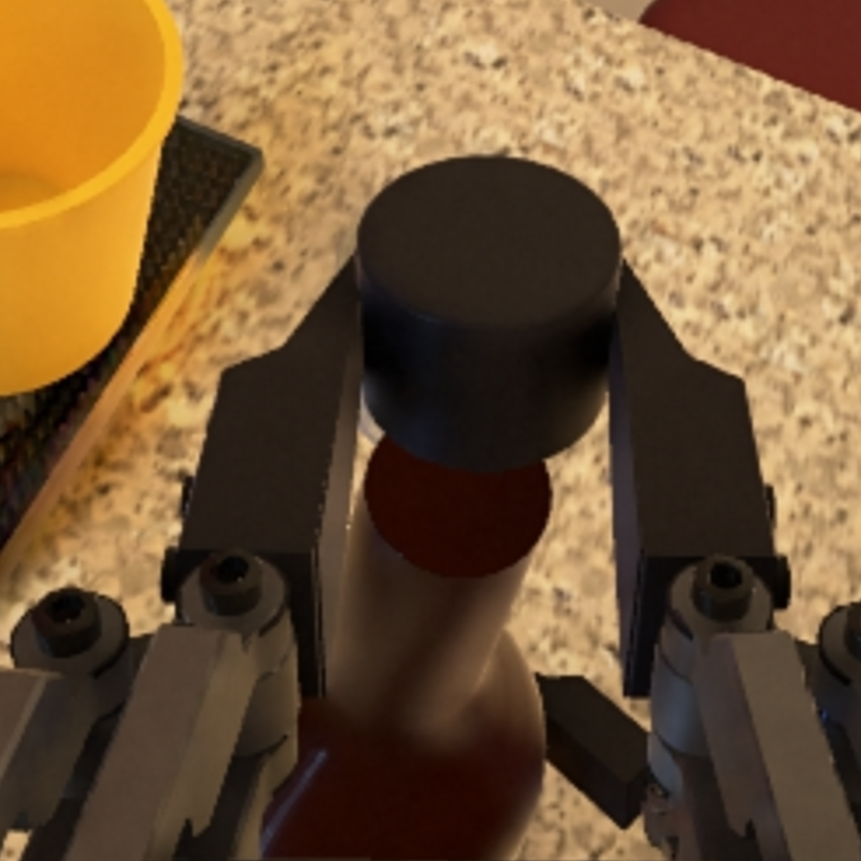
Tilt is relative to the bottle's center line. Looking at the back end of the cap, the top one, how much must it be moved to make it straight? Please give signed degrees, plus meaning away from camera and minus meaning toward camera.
-11°
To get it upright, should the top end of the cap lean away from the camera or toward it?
toward
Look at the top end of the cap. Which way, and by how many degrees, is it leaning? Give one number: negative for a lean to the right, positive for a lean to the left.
+12°
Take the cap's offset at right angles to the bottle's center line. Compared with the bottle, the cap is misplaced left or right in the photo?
Left
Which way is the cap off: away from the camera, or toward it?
toward
